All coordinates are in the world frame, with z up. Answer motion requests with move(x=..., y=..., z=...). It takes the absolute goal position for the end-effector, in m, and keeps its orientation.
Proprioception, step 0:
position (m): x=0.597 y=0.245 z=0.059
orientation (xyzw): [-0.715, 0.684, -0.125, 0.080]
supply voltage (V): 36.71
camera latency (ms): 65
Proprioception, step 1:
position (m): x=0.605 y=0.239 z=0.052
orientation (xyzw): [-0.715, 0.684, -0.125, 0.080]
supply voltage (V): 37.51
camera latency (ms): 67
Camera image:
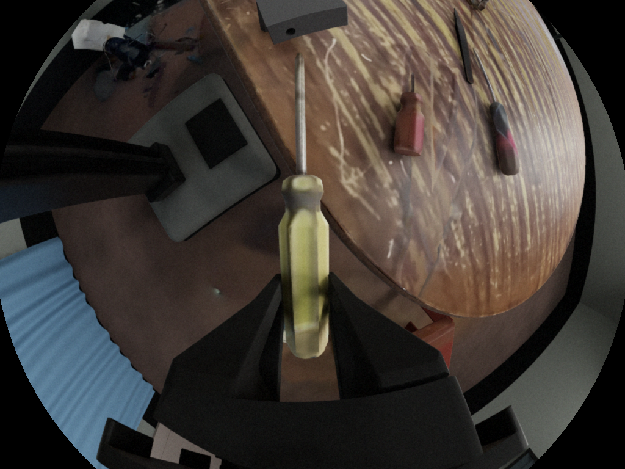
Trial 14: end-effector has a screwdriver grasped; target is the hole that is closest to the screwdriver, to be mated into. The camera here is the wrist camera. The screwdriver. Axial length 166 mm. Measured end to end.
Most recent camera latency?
67 ms
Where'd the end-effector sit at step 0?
x=0.597 y=0.245 z=0.059
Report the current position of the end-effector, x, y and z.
x=0.605 y=0.239 z=0.052
